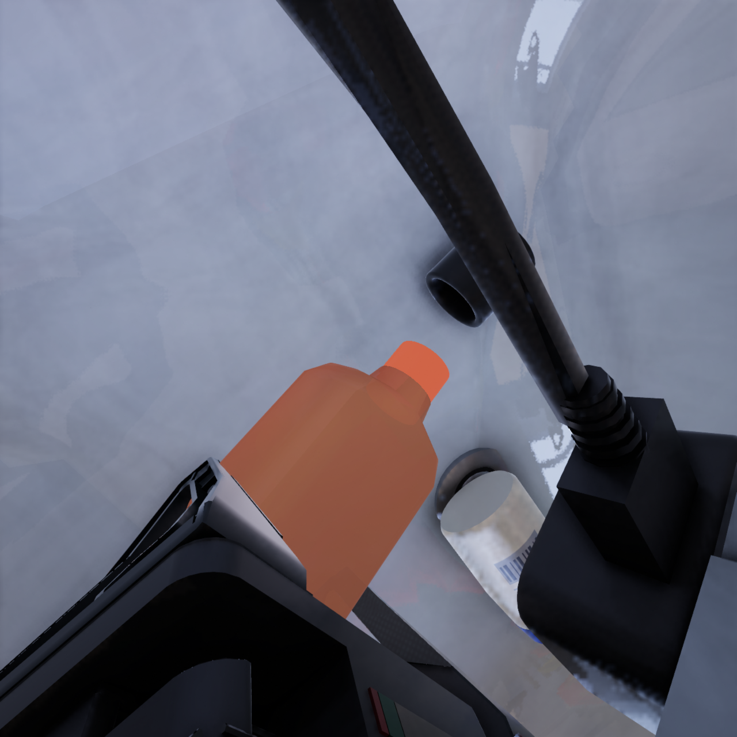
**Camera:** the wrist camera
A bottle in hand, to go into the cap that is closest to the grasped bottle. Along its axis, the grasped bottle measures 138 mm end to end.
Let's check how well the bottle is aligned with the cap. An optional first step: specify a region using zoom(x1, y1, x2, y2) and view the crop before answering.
zoom(290, 240, 610, 560)
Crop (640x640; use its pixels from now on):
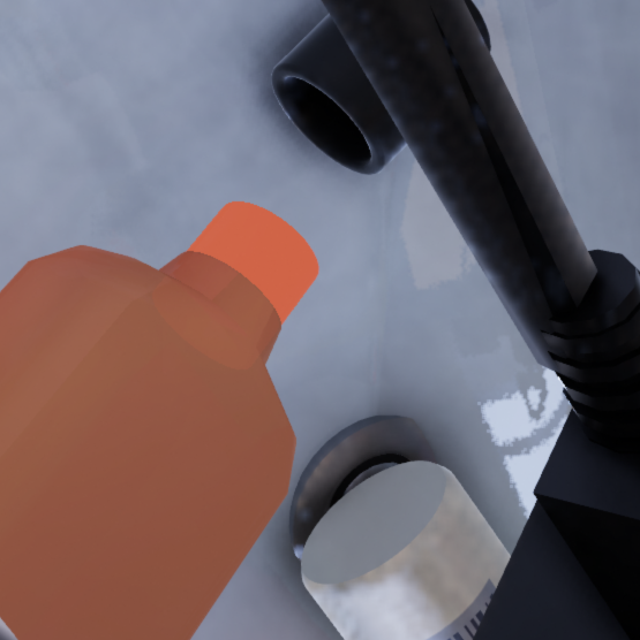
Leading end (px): (268, 242)
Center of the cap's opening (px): (323, 123)
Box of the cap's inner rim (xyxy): [279, 78, 369, 166]
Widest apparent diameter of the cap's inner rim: 118 px
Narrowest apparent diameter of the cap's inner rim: 41 px
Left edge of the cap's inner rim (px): (280, 82)
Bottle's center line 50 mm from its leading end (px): (110, 445)
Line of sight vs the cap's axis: 71°
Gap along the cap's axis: 27.1 mm
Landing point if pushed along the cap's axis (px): (363, 147)

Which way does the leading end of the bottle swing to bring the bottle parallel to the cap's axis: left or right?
Right

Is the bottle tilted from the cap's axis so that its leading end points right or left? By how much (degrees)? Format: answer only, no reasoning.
Left, 6°

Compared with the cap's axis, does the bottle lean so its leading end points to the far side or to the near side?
Far side

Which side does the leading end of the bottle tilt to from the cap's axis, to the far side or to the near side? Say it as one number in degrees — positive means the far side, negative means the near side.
16

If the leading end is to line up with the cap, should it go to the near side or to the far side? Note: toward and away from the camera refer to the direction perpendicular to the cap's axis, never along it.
Far side

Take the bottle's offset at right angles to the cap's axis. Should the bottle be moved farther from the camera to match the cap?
Yes
